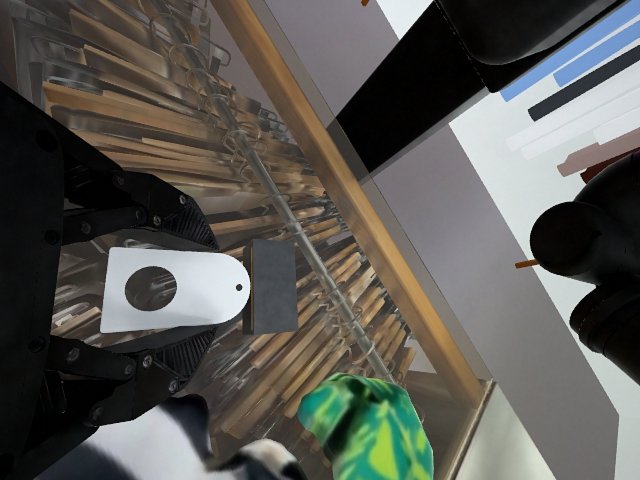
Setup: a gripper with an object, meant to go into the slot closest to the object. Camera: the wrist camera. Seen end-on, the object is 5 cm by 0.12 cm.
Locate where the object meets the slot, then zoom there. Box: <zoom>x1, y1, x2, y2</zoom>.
<zoom>80, 200, 290, 410</zoom>
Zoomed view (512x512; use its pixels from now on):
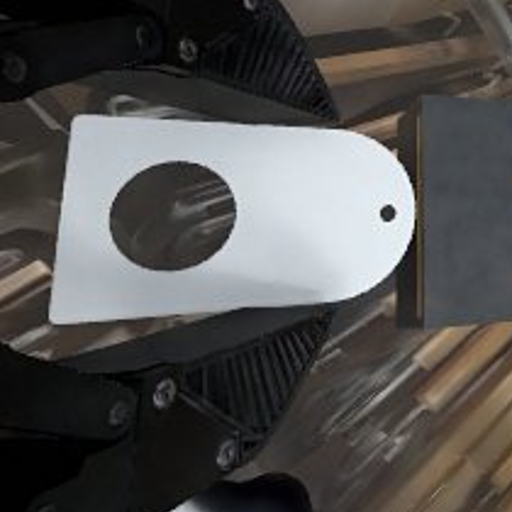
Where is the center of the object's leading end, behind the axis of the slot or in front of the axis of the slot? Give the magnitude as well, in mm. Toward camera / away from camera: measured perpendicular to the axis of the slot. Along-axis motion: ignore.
Hard to tell from this view: probably between 12.0 mm in front and 1.0 mm in front. A closer look or another angle would help.
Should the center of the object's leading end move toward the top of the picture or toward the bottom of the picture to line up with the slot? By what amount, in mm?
Up, 0.3 mm
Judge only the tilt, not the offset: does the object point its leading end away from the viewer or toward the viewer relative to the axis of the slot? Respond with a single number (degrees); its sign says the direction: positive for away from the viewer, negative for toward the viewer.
4
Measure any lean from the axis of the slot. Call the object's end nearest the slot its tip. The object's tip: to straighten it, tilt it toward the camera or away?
Toward, by 4°.
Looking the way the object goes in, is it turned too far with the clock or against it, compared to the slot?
With it
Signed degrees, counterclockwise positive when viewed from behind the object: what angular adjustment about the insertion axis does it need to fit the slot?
+7
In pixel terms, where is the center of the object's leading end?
(414, 213)
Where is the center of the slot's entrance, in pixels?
(419, 212)
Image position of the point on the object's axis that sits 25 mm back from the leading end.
(332, 214)
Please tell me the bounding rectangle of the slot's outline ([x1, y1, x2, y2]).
[417, 133, 420, 295]
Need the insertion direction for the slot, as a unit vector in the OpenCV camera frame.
[0.86, 0.08, 0.50]
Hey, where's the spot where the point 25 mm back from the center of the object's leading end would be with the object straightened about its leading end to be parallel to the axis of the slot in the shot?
(331, 213)
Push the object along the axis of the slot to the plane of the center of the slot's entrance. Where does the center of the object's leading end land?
(422, 213)
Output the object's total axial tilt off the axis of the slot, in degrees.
4°
